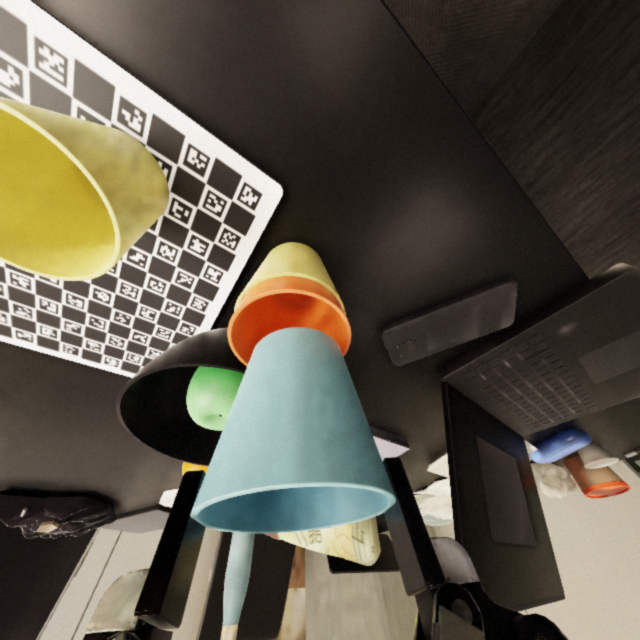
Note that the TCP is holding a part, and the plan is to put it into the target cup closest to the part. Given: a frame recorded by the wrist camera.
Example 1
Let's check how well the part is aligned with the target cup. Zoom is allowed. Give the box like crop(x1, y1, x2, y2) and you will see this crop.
crop(60, 230, 430, 600)
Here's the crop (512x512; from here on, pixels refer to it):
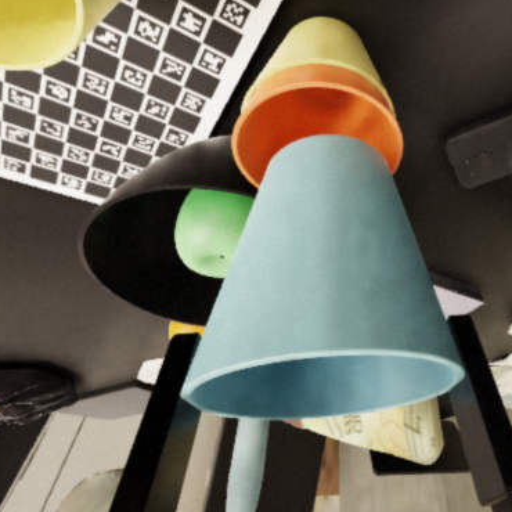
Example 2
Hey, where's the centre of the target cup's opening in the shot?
(319, 154)
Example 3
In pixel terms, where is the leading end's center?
(329, 177)
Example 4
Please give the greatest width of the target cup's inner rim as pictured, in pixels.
160 px
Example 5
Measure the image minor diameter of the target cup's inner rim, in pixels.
115 px
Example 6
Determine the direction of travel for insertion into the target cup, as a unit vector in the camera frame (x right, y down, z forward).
[-0.06, -0.62, 0.78]
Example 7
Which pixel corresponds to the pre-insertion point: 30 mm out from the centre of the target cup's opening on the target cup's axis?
(316, 208)
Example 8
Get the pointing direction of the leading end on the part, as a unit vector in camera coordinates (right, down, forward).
[-0.07, -0.65, 0.76]
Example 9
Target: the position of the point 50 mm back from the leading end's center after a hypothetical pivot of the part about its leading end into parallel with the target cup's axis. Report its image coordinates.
(327, 283)
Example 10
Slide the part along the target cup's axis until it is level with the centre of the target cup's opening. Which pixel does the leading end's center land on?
(329, 171)
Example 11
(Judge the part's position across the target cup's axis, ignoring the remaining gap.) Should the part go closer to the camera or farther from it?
Closer
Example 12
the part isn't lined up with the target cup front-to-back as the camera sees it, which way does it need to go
forward, toward the camera
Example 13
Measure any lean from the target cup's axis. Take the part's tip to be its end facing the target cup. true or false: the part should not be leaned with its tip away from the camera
false
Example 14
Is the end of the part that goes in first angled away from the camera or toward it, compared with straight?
toward
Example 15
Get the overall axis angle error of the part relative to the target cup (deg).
2 degrees
